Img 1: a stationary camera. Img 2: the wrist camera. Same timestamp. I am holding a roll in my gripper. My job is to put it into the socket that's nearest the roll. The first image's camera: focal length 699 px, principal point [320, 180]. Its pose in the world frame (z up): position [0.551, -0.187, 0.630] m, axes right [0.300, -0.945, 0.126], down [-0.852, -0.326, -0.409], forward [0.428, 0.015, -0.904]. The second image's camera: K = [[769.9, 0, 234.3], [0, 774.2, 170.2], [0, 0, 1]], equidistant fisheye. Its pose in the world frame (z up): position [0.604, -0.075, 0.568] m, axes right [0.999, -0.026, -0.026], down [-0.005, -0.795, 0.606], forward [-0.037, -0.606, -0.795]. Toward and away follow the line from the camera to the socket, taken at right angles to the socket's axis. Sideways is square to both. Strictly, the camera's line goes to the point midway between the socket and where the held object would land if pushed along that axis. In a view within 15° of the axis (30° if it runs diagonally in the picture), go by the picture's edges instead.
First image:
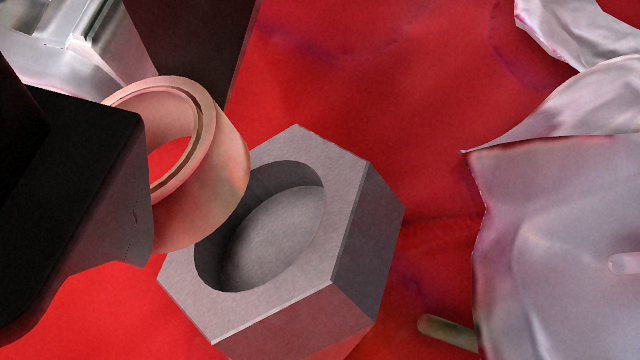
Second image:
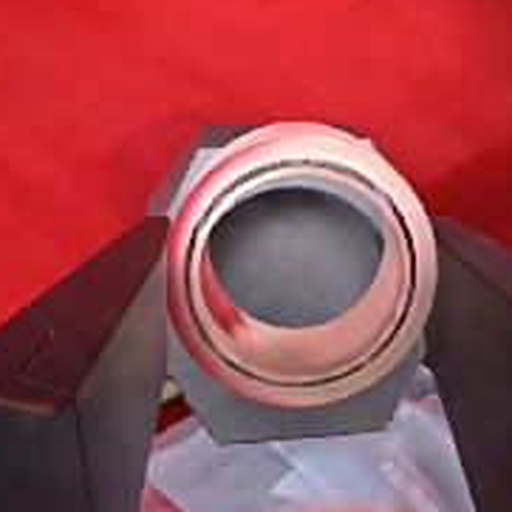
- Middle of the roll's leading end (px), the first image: [178, 184]
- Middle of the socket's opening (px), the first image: [256, 222]
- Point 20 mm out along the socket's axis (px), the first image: [205, 174]
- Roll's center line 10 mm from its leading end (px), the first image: [155, 161]
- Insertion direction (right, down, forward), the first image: [0.51, 0.57, 0.64]
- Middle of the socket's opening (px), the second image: [294, 293]
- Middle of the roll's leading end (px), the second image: [296, 242]
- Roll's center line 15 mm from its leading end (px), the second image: [301, 271]
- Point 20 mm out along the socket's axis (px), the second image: [308, 305]
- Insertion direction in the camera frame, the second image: [-0.02, 0.07, 1.00]
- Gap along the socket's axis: 18 mm
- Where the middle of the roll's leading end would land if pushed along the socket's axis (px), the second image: [286, 240]
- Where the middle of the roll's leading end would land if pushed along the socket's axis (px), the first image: [226, 227]
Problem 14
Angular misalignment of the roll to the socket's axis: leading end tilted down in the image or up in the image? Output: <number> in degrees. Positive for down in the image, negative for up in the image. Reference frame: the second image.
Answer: -13
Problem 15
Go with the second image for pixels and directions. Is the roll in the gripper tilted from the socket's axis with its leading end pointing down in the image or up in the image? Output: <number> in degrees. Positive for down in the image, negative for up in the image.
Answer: -13
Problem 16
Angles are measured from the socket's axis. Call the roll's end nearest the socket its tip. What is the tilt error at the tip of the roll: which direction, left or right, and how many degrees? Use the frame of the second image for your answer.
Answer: Right, 4°
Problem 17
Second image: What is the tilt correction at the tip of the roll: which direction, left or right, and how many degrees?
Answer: Left, 4°
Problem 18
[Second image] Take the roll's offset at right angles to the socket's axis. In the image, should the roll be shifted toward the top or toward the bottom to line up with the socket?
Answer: Toward the bottom
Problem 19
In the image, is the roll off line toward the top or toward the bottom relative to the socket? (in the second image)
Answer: Toward the top
